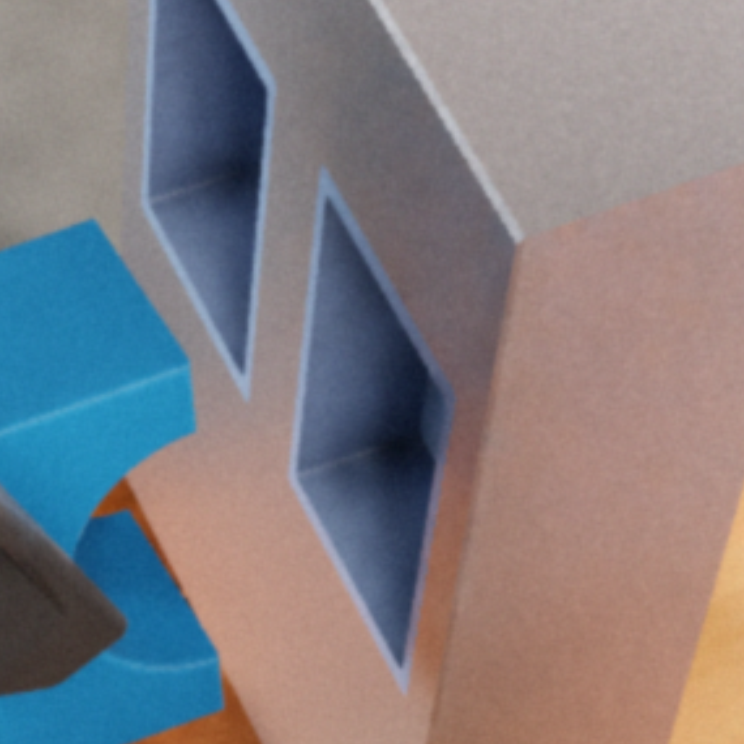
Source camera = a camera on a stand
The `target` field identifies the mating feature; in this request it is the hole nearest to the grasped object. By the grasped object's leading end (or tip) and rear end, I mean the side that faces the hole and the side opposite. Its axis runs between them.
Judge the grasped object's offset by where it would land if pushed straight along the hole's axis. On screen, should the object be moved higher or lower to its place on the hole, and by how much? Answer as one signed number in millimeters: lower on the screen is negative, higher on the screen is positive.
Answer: -5.0 mm

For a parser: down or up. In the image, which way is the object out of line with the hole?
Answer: up

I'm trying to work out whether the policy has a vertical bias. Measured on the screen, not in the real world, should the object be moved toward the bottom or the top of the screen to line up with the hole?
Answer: Bottom

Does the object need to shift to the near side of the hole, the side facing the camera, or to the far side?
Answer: far

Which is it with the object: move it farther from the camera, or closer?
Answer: Move it farther from the camera, 9.6 mm.

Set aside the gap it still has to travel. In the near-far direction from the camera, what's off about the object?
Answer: It's too near the camera.
